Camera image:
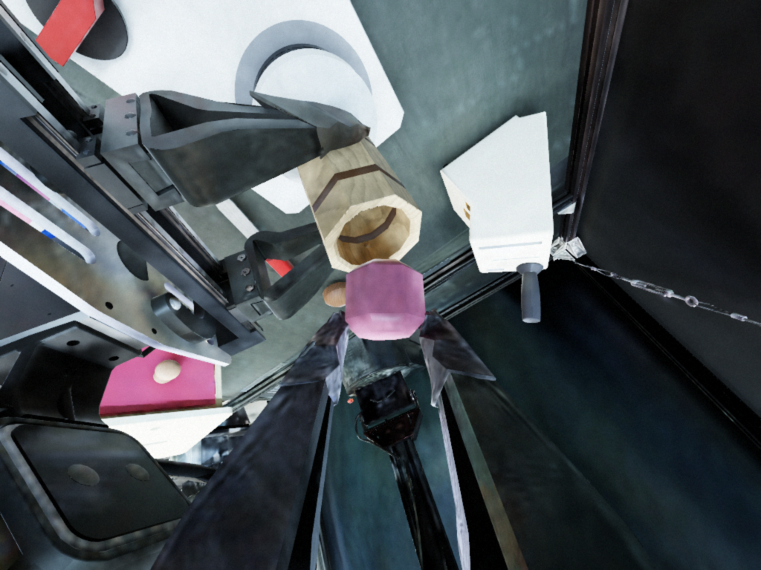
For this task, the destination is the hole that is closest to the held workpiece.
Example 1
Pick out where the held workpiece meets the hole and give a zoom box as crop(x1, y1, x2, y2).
crop(260, 140, 520, 400)
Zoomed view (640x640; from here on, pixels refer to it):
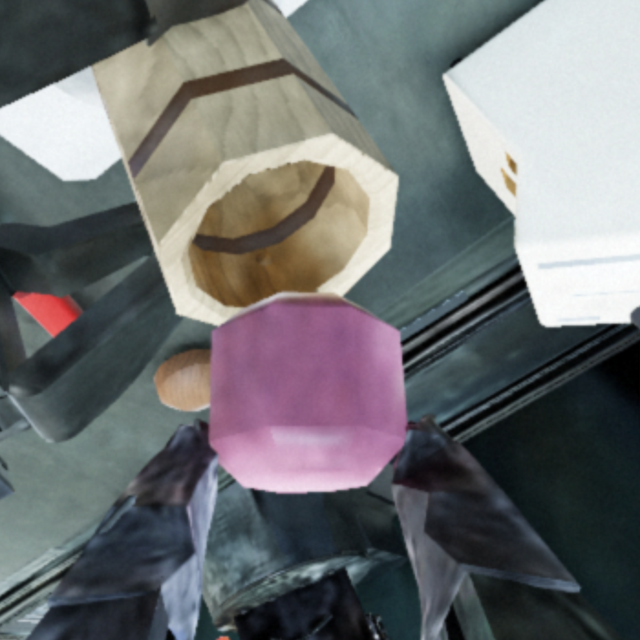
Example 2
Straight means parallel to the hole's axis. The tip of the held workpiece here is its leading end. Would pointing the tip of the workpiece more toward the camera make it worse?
Yes
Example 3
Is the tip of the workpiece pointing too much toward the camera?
Yes
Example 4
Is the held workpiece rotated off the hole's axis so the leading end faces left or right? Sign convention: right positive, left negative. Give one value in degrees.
+22
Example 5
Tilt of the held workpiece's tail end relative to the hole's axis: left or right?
left
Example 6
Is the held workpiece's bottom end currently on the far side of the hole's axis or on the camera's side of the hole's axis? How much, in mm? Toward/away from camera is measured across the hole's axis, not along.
camera's side, 4.4 mm
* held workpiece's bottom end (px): (303, 318)
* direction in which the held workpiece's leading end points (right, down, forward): [-0.02, -0.93, 0.36]
